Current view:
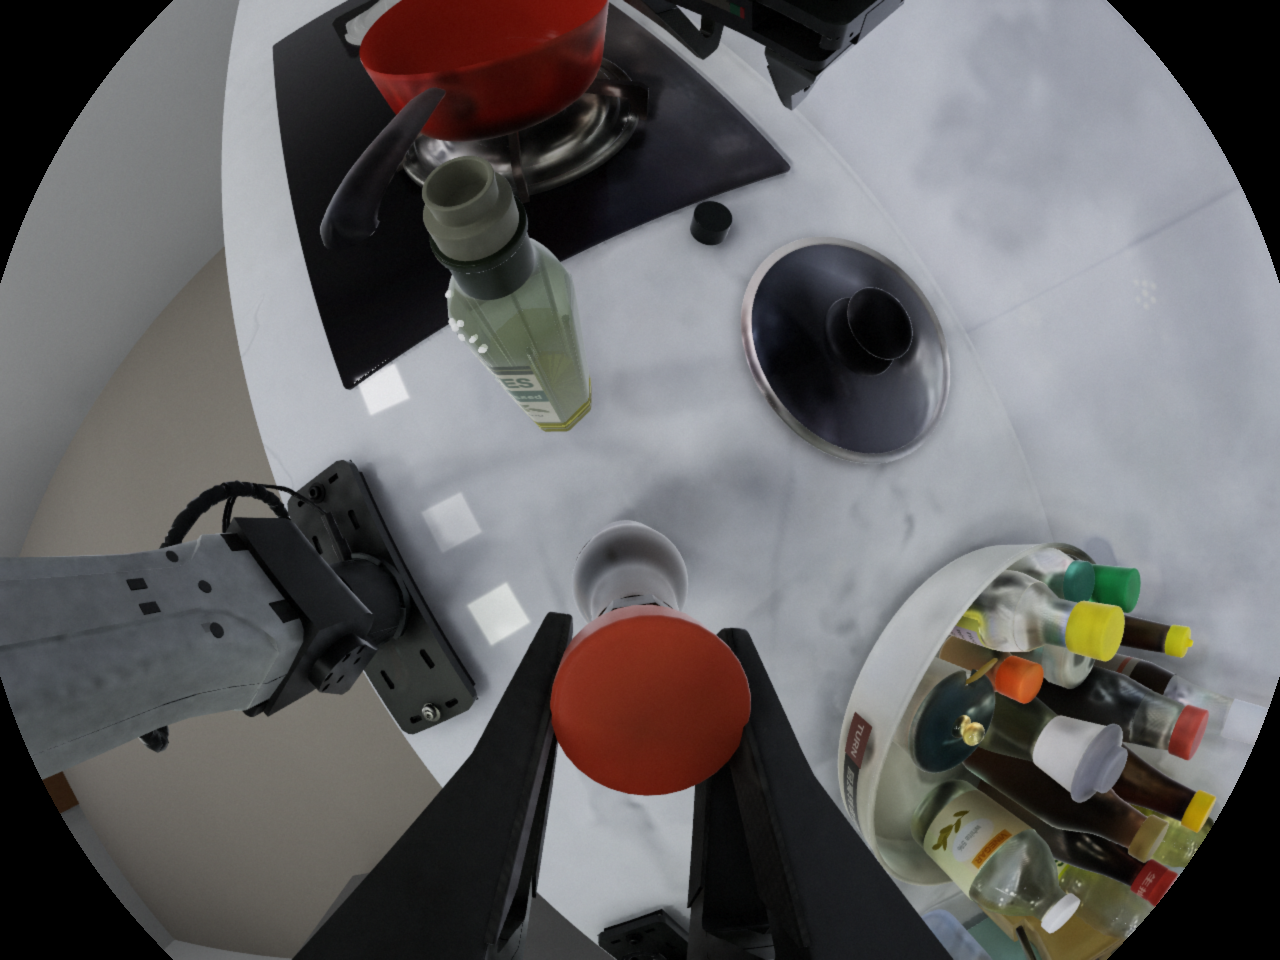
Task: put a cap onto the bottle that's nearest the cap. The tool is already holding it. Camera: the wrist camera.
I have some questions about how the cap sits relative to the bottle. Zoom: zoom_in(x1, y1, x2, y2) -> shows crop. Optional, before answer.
zoom_in(510, 520, 770, 780)
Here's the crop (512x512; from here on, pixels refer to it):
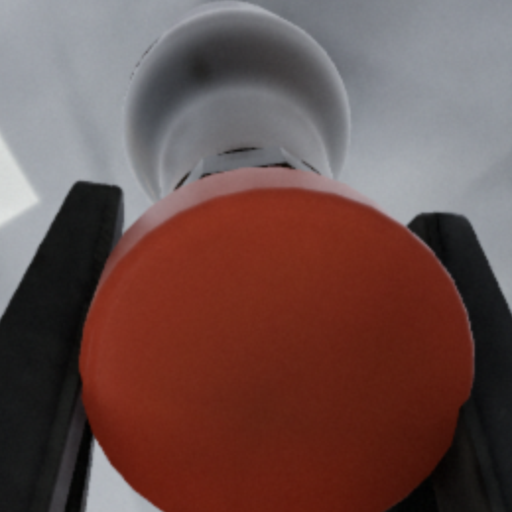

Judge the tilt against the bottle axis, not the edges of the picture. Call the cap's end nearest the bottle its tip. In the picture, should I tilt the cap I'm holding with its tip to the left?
No

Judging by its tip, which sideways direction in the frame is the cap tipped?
Left

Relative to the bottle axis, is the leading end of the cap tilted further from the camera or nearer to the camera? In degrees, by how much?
Further, 3°

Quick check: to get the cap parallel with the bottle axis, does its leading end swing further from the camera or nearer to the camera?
Nearer

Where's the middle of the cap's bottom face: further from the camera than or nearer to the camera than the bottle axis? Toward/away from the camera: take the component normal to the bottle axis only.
Nearer

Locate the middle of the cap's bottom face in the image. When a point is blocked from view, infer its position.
(265, 327)

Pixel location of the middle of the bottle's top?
(258, 262)

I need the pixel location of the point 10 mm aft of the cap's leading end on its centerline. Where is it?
(278, 366)

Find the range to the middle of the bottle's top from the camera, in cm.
10.9 cm

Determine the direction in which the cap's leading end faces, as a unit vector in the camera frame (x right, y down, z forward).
[-0.09, 0.12, 0.99]

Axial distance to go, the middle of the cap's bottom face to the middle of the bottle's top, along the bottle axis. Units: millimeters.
27 mm

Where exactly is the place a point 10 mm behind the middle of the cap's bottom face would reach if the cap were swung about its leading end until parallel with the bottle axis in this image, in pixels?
(273, 373)

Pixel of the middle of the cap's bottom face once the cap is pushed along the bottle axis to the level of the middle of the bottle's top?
(251, 242)

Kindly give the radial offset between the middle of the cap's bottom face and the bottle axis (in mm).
3 mm
